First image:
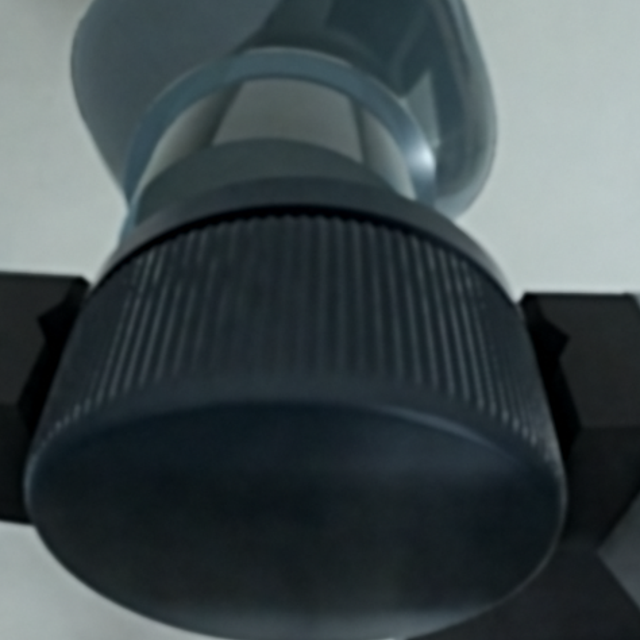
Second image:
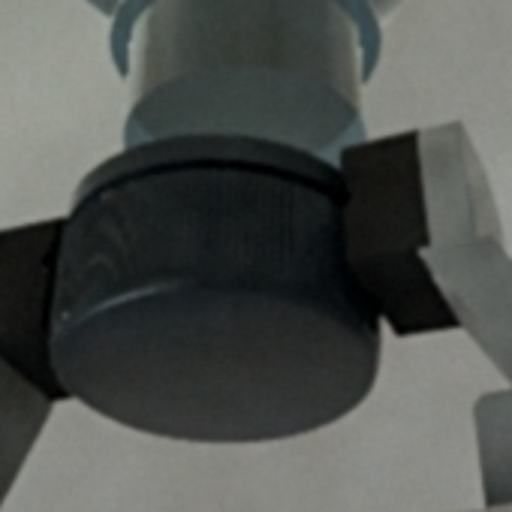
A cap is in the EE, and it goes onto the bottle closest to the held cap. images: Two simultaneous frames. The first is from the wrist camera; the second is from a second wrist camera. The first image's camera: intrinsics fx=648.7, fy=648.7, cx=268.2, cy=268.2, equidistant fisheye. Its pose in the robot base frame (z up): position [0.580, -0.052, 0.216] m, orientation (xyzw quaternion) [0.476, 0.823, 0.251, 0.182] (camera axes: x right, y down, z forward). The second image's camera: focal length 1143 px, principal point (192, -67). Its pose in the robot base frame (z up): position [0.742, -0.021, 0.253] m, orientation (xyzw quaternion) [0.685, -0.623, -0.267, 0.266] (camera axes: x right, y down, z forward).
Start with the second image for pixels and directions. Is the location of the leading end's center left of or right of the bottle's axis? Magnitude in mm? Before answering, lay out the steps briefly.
Leading end at (219, 230), bottle at (244, 143)
Gap along the axis ≈ 12.4 mm
Pushed straight on, it lands at (220, 149)
Its miss has a component of 23.2 px left
Scale that way ≈ 7.49 px/mm
Offset = 23.2 / 7.49 = 3.1 mm
Answer: 3.1 mm left
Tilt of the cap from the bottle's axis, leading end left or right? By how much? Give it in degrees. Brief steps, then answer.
Leading end at (219, 230)
10 mm back along its center line: (216, 302)
If it were straight, that would be at (217, 304)
The difference has a component of 1.0 px left
At about 8.35 px/mm, that's 1.0 / 8.35 = 0.1 mm
Its rear end leans asin(0.1 / 10) = 1° that way, so its leading end points right
Answer: 1 deg right
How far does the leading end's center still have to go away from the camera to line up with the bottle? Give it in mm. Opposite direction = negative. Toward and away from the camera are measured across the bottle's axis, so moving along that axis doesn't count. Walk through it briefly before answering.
The second image: leading end at (219, 230), bottle at (244, 143)
The first image: leading end at (300, 371), bottle at (270, 284)
Let g be the gap along the axis, d the offset away from the second image's camera, and s the offset to the right in the second image
s ≈ -3.1 mm
In the second image it looks 10.8 mm out along the axis: 0.81 g + 0.58 d + 0.01 s = 10.8
In the first image it looks 7.4 mm out along the axis: 0.61 g - 0.75 d - 0.26 s = 7.4
Solving: g = 12.4 mm, d = 1.3 mm
Answer: -1.3
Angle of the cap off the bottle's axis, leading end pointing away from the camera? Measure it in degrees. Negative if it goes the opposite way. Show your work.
If it were straight, the cap would be seen about 59° from end-on
It's seen about 57° from end-on
Its rear end leans 59 - 57 = 2° toward the camera, so its leading end points away from the camera
Answer: 2
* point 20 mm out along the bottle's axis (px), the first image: (256, 436)
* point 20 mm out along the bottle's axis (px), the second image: (243, 281)
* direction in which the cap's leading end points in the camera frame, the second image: [0.05, -0.67, 0.74]
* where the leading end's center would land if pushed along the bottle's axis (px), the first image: (303, 285)
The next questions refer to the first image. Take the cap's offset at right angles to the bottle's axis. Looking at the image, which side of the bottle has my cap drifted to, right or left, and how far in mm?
Right, 3.3 mm
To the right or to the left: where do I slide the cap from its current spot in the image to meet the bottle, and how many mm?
To the left, 3.3 mm
